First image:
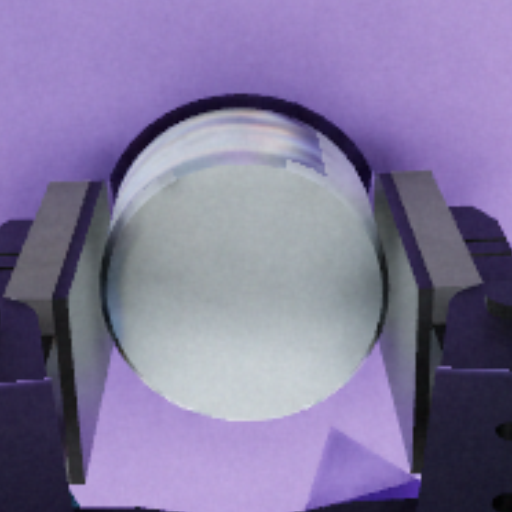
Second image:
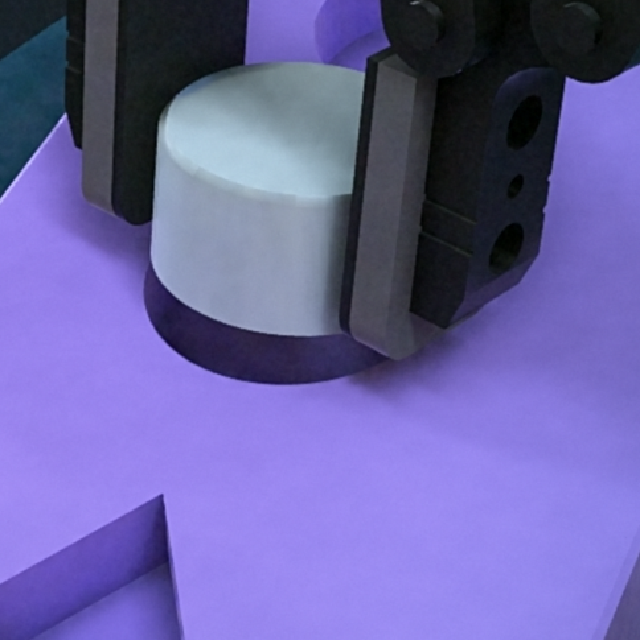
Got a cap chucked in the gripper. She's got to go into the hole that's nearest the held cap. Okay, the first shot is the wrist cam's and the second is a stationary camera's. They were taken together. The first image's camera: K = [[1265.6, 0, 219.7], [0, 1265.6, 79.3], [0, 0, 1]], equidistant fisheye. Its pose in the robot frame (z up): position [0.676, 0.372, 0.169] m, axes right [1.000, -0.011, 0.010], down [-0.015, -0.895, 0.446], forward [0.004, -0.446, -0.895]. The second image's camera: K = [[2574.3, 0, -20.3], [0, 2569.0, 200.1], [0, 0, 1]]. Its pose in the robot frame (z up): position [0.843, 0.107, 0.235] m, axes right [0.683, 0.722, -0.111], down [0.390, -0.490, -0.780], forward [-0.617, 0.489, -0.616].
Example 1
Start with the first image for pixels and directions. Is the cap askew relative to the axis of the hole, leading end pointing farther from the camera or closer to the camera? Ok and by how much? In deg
11° farther

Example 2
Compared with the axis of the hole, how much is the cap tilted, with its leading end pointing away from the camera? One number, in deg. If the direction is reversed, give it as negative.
+11
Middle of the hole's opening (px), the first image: [243, 220]
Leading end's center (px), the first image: [243, 236]
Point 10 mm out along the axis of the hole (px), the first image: [245, 263]
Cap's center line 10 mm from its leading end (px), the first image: [244, 268]
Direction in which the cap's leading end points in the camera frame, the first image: [0.00, -0.27, 0.96]
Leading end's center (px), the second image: [290, 257]
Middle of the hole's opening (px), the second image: [292, 281]
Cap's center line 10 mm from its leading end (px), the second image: [296, 186]
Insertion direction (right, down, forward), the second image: [0.11, 0.78, 0.62]
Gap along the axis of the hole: 3.8 mm
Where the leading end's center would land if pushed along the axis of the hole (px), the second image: [291, 281]
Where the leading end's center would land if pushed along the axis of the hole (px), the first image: [242, 220]
